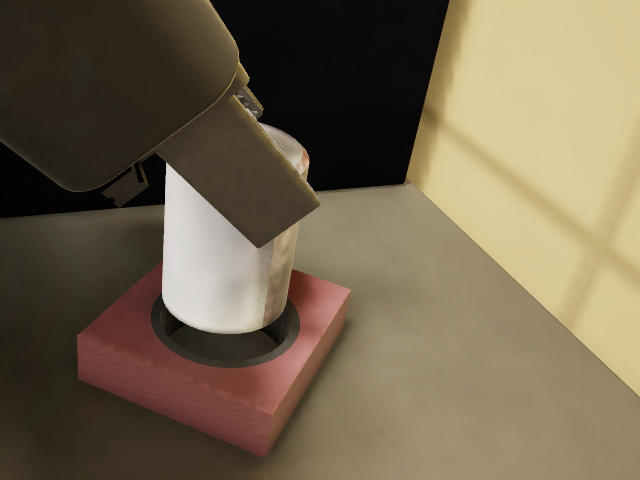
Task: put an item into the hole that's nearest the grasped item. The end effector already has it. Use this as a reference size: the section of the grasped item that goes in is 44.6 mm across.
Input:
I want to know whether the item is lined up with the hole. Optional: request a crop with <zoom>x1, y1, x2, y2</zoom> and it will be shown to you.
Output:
<zoom>110, 130, 360, 380</zoom>
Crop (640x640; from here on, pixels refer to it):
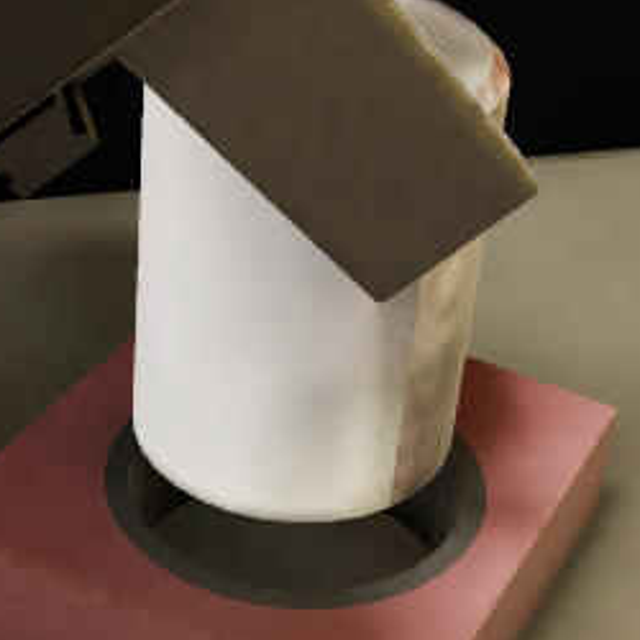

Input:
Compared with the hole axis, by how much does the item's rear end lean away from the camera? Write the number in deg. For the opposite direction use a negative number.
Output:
0.2

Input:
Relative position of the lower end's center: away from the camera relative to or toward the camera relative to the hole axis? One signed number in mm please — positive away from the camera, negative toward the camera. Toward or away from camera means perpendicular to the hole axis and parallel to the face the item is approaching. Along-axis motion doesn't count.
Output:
5.5

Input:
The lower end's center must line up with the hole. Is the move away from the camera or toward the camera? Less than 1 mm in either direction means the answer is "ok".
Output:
toward

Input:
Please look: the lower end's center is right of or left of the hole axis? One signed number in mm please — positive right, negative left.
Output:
-1.5

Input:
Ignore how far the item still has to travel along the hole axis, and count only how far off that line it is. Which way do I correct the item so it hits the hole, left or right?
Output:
right

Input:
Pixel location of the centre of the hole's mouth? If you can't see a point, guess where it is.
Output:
[298, 477]

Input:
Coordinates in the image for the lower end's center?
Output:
[293, 425]

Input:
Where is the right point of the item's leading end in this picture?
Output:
[450, 439]

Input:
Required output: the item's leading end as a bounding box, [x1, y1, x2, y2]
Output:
[134, 336, 449, 527]

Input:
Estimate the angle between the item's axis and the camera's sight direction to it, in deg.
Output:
52.9 degrees

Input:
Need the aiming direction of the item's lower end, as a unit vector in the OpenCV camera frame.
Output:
[-0.15, 0.84, 0.52]

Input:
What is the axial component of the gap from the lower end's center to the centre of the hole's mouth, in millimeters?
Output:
4.9 mm

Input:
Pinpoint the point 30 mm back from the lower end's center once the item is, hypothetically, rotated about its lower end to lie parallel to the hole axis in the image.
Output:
[313, 245]
